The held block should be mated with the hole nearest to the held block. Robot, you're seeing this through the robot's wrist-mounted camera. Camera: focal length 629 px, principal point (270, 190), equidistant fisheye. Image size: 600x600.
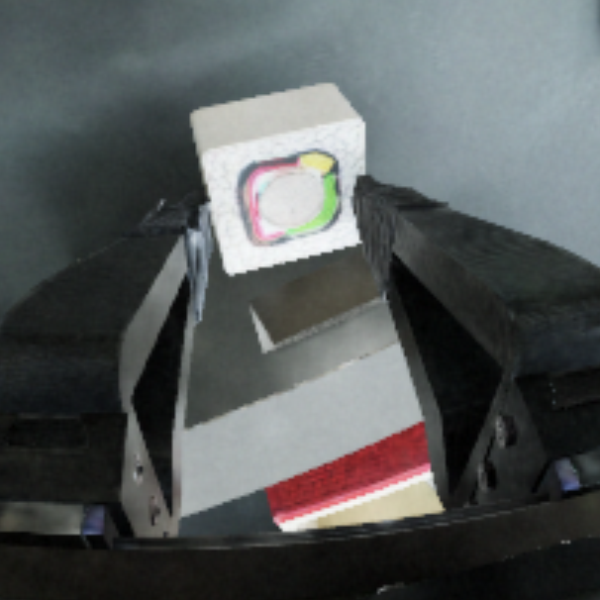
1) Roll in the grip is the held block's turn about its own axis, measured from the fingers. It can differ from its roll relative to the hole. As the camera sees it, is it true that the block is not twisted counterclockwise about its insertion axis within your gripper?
No
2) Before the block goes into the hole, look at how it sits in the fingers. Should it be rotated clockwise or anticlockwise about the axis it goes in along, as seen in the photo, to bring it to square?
It should be rotated clockwise.
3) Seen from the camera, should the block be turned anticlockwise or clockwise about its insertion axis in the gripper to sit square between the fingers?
Clockwise
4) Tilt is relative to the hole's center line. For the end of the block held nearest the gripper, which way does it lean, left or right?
right
